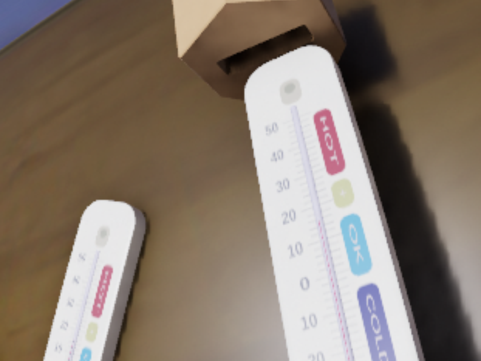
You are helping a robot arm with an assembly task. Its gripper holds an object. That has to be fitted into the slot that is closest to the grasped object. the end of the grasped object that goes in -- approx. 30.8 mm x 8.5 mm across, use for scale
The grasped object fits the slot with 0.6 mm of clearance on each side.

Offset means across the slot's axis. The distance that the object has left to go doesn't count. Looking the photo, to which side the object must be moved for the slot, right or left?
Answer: Left
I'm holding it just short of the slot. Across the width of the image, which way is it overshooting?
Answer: To the right.
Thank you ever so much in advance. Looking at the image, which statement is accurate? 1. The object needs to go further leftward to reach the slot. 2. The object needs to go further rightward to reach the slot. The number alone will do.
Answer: 1
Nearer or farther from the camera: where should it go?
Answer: nearer
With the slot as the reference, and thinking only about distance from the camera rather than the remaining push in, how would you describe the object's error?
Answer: Further from the camera than the target
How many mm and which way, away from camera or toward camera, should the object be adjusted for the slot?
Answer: 4.8 mm toward the camera.
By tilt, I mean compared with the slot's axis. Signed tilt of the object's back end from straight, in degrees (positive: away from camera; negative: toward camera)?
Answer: -7°
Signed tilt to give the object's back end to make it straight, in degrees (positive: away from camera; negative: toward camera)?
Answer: +7°
